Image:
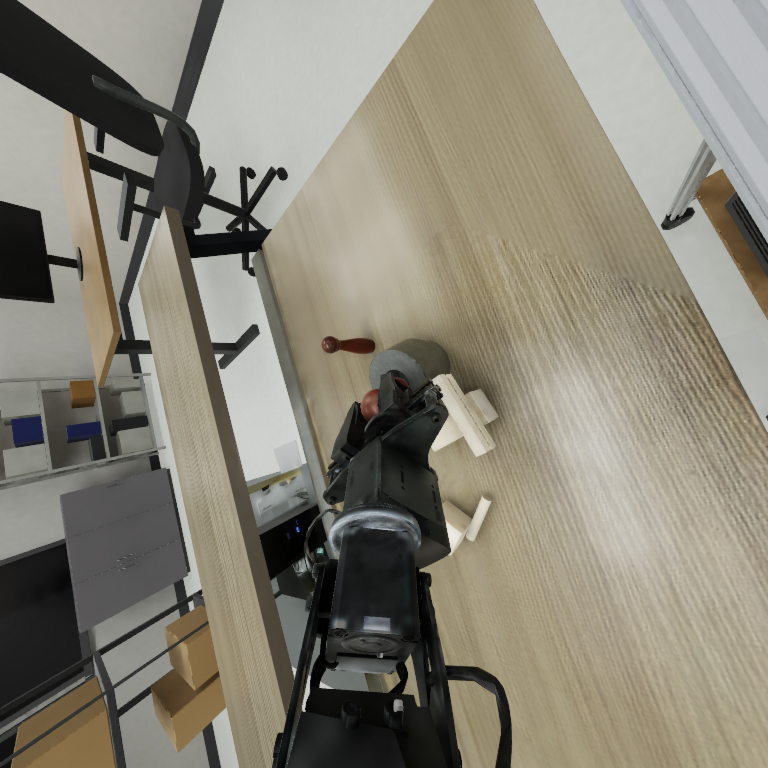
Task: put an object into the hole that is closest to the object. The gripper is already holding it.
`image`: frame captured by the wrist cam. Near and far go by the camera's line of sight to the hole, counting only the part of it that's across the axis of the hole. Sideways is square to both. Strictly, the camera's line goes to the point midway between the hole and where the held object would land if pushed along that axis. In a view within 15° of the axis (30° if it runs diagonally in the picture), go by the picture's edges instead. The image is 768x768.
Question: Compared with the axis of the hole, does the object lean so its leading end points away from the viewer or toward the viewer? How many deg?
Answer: away, 18 deg
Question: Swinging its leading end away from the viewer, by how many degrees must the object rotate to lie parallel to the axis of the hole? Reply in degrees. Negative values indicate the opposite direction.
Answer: -18
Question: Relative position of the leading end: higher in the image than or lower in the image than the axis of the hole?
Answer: lower
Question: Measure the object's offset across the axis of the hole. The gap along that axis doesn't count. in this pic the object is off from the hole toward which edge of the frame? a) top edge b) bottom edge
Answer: b
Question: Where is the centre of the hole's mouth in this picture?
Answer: (396, 383)
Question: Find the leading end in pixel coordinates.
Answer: (397, 389)
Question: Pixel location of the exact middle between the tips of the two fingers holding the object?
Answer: (379, 396)
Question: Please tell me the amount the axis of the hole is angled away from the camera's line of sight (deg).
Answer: 40 deg
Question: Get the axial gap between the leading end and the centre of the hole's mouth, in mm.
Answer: 6.9 mm
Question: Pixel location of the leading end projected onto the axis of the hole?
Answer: (392, 386)
